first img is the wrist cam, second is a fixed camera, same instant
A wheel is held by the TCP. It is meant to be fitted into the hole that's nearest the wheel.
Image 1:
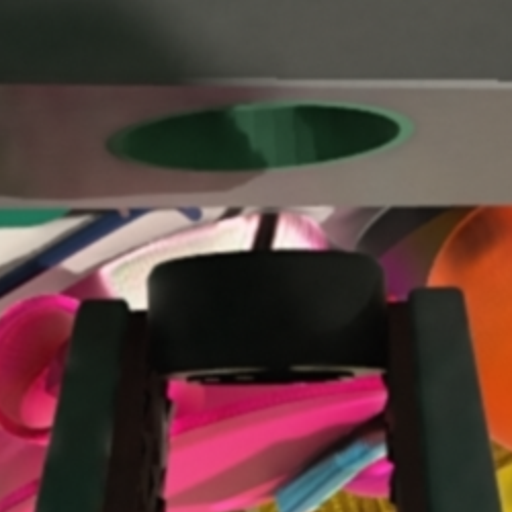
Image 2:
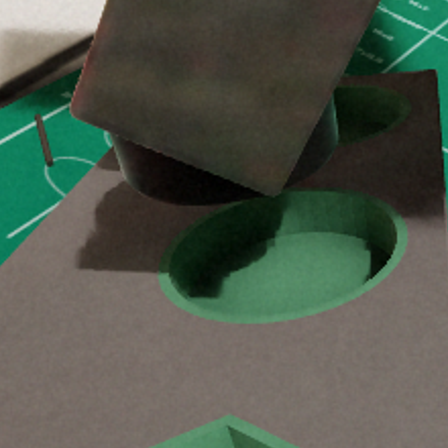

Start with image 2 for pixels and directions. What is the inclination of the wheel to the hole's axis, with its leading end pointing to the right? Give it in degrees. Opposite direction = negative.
0
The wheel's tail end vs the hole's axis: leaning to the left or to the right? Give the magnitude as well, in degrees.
0°
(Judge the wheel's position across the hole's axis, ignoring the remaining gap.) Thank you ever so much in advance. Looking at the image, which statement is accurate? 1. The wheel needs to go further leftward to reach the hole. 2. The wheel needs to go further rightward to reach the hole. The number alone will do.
2
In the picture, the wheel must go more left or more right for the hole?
More right
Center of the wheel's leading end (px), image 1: (264, 265)
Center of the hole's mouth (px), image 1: (258, 140)
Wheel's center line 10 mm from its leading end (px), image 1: (269, 364)
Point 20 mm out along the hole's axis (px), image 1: (270, 338)
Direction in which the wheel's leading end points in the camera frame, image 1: [-0.02, -0.96, 0.27]
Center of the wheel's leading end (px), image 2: (234, 158)
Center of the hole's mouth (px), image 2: (283, 244)
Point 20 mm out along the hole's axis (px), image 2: (249, 88)
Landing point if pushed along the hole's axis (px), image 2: (257, 249)
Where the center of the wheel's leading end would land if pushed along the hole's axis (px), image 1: (257, 147)
